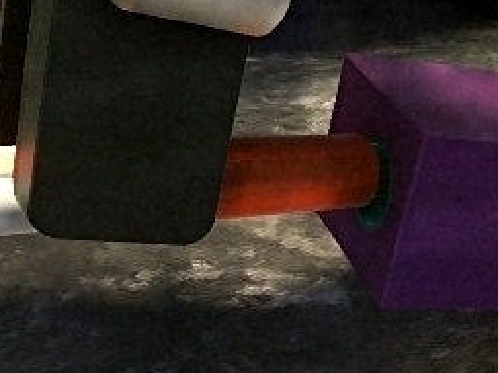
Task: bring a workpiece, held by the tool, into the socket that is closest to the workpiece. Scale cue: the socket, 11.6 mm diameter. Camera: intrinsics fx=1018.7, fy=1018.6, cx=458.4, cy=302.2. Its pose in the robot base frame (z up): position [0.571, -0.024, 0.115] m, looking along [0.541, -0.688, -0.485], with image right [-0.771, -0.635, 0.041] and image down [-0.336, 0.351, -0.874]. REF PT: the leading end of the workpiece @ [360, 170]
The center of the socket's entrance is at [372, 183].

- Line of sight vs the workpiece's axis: 58 deg
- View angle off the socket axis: 66 deg
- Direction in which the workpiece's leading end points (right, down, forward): [0.80, -0.13, 0.59]
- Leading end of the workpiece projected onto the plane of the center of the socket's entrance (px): [373, 171]

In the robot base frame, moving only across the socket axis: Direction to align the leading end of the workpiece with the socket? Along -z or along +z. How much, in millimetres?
-z, 1.7 mm

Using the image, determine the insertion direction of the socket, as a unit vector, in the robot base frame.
[-0.42, -0.89, -0.20]

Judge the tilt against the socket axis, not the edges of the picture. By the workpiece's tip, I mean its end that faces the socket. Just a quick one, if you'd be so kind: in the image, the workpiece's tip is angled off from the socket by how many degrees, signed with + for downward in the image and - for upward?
-6°

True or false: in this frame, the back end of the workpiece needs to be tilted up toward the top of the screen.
True

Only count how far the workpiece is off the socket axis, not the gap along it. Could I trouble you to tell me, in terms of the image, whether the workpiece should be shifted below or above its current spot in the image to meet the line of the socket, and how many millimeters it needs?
Below, 1.8 mm

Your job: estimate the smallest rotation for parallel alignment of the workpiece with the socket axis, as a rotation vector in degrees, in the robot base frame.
[4, 1, -10]

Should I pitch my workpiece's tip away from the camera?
No.

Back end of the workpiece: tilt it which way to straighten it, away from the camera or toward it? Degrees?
Away from the camera, 9°
